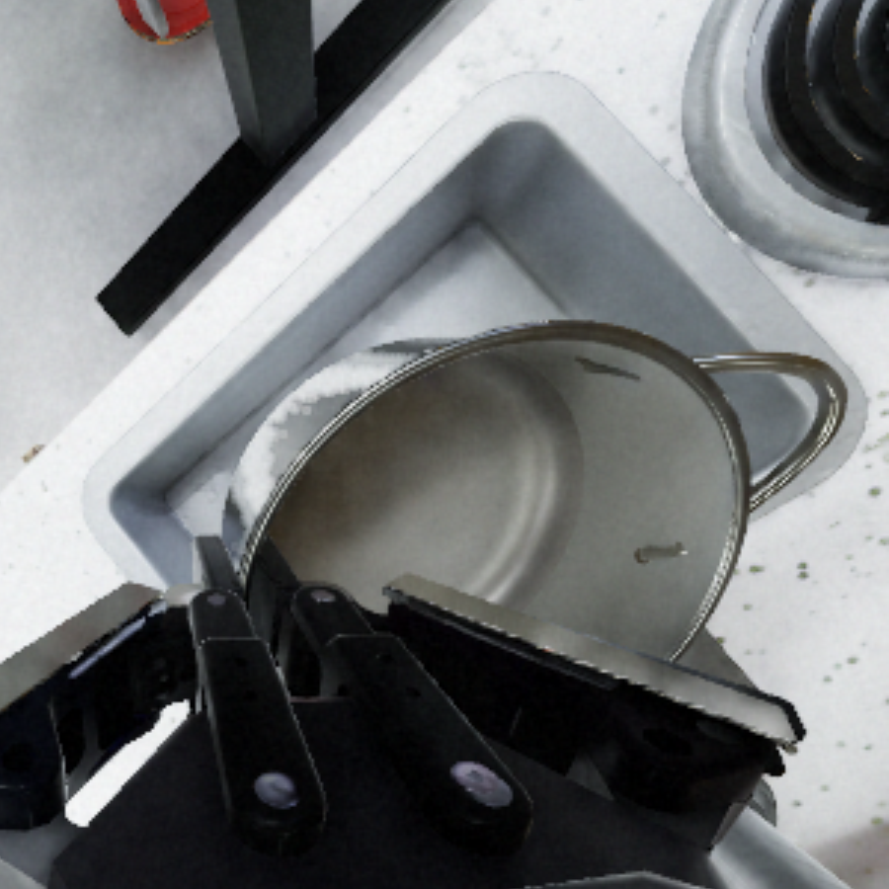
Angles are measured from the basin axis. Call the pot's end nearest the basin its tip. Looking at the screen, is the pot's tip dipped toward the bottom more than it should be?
No
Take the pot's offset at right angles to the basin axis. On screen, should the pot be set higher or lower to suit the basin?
higher
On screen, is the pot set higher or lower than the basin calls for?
lower
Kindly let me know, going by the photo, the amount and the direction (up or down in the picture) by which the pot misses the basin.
Down, 15 mm
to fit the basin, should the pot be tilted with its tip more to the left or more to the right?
right
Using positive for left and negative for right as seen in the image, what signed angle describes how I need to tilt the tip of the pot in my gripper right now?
-20°
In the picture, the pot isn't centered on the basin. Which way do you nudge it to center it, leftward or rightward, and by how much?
Rightward, 10 mm
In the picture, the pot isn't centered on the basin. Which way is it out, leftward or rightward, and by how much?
Leftward, 10 mm
